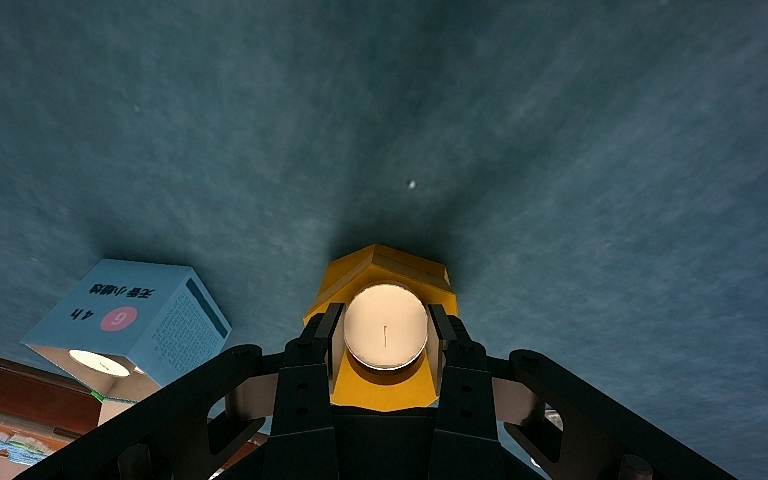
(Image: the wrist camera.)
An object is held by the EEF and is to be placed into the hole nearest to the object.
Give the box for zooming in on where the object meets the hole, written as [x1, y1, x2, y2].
[240, 180, 490, 430]
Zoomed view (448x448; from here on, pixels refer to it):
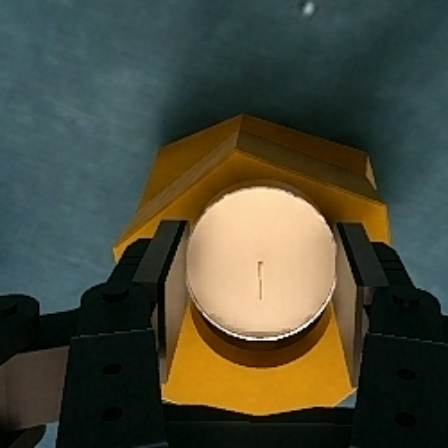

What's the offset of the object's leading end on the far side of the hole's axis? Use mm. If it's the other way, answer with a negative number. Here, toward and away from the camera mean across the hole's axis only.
-17

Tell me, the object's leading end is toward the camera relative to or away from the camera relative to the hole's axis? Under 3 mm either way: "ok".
Toward

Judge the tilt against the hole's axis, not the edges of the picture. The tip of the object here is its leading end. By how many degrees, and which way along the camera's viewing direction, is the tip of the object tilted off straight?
7.0° away from the camera
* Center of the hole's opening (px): (261, 301)
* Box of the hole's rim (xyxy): [189, 232, 333, 368]
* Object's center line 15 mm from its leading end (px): (260, 263)
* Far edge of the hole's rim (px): (261, 368)
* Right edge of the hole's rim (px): (333, 301)
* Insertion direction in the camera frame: [0.01, -0.14, 0.99]
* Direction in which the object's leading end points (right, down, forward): [0.01, -0.02, 1.00]
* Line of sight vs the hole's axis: 25.7°
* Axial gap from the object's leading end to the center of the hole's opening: 5 mm
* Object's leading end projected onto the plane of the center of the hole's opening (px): (261, 242)
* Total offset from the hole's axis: 17 mm
